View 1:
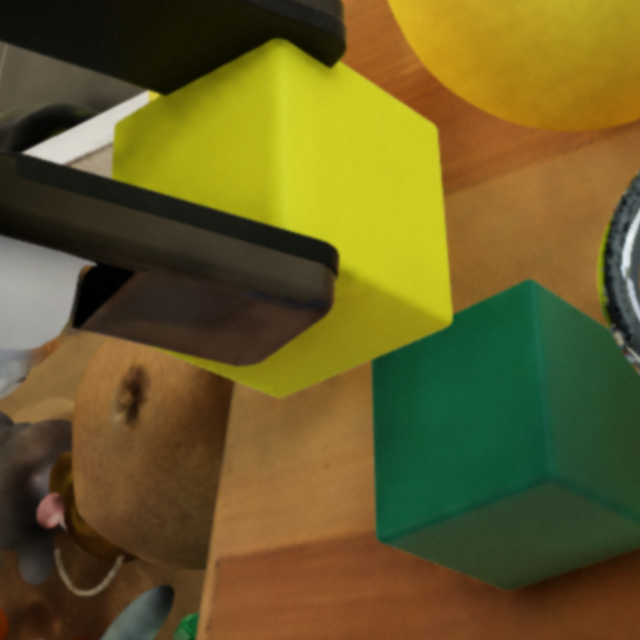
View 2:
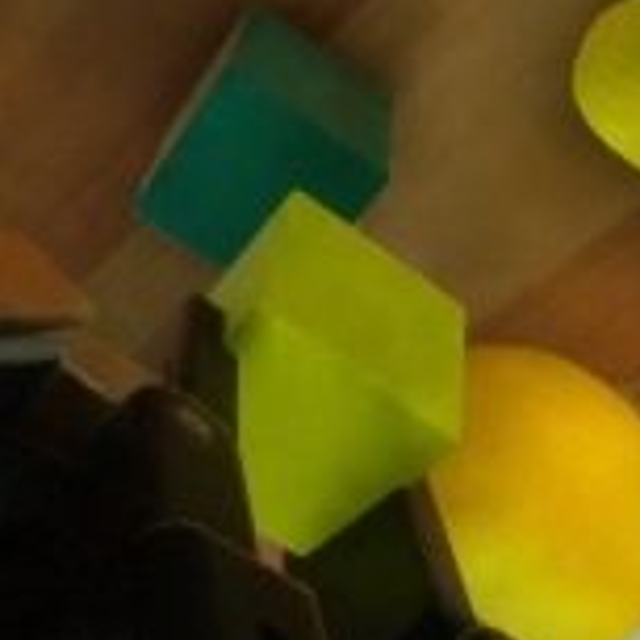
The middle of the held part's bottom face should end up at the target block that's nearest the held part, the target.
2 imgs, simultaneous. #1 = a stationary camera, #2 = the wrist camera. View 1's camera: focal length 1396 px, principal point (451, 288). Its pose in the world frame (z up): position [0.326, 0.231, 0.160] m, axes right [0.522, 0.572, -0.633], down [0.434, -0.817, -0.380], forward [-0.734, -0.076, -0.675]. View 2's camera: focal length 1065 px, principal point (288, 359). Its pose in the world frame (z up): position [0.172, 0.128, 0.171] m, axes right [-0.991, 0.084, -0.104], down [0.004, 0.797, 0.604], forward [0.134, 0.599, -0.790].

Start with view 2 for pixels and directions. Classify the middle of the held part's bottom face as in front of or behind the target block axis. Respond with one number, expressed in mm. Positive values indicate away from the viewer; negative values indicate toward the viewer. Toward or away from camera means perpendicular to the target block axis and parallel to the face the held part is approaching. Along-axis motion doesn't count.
+6.3
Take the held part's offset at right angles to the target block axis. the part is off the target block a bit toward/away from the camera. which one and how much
away, 6.3 mm
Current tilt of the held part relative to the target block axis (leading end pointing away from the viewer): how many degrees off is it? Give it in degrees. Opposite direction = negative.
+1
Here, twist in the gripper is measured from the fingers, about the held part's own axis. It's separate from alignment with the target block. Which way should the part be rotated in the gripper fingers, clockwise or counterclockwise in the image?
Clockwise
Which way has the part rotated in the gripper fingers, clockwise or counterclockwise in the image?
Counterclockwise
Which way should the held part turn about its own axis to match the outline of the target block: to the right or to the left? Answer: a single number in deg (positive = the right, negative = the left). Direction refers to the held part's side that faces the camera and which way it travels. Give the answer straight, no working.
-1
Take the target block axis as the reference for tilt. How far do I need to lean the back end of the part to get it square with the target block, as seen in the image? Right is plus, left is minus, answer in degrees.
3°
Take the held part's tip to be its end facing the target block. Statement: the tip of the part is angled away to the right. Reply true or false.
true
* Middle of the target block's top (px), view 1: (451, 408)
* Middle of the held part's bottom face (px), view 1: (360, 263)
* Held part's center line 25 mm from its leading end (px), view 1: (216, 188)
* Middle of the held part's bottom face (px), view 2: (321, 315)
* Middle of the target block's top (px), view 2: (257, 197)
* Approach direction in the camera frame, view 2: [0.10, -0.60, 0.79]
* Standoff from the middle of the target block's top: 18.2 mm
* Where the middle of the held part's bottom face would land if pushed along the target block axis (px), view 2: (330, 248)
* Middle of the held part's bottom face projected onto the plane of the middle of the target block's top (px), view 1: (449, 315)
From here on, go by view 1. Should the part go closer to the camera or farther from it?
Closer
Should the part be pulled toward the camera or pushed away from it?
pulled
